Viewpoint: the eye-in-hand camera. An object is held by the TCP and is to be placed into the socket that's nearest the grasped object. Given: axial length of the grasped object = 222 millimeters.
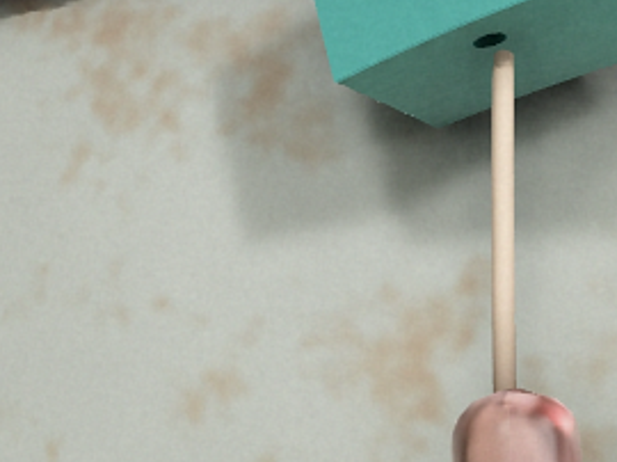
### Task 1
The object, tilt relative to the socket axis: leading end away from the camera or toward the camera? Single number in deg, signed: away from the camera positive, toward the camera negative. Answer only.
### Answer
12.5

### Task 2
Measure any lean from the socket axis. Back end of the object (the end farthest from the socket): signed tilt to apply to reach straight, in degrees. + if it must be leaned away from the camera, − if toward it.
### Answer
12.5°

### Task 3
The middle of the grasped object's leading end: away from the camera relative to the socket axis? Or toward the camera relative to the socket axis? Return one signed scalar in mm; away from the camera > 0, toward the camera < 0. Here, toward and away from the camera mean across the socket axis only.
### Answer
2.1

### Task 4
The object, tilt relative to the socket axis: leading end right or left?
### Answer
right

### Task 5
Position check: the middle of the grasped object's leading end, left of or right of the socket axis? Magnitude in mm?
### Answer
right, 1.8 mm
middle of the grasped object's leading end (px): (503, 54)
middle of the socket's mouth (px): (489, 40)
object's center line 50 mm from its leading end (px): (508, 274)
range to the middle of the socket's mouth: 18.5 cm
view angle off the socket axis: 65.0°
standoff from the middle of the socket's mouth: 2.9 mm
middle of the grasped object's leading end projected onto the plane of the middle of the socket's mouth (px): (499, 42)
